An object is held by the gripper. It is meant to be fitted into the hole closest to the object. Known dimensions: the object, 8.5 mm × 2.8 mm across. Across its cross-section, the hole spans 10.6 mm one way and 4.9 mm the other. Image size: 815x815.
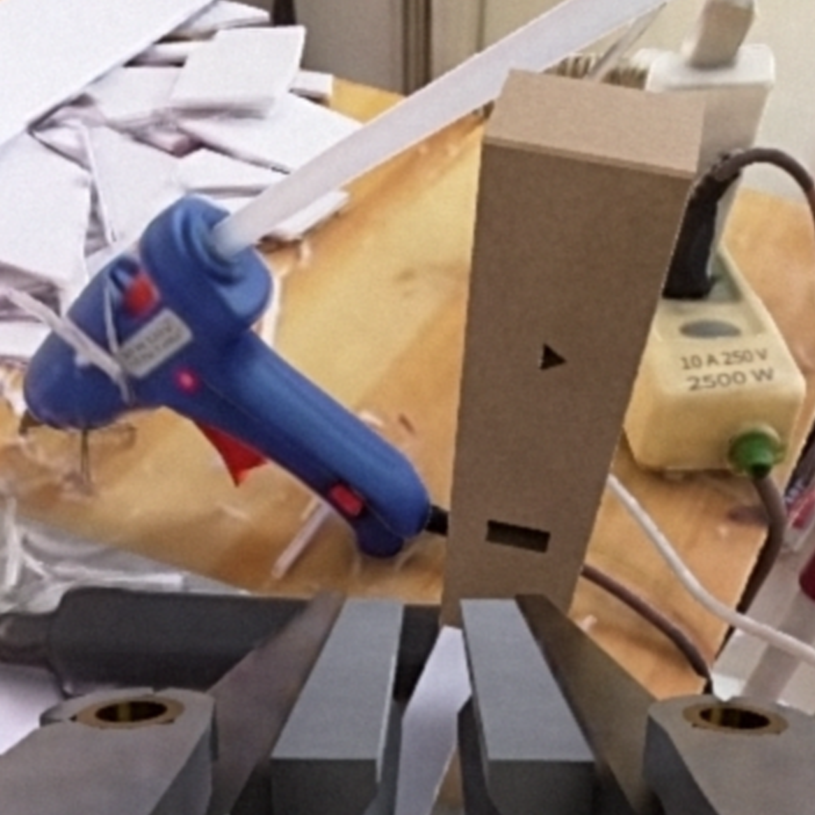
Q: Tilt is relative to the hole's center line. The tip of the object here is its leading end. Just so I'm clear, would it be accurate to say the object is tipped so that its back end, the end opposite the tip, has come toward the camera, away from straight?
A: Yes
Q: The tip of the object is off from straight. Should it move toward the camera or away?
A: toward
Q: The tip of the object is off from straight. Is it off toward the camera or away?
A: away
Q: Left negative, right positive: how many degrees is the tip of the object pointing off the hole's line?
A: 6°
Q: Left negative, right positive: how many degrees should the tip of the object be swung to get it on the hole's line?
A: -6°
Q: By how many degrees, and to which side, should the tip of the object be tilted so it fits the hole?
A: 6° to the left
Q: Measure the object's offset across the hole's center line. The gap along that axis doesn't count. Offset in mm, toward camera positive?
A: -3.3 mm
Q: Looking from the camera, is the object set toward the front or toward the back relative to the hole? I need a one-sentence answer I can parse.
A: It is set toward the back.
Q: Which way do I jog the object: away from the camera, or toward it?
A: toward
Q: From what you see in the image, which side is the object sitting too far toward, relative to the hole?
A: The left
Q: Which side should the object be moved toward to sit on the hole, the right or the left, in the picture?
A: right
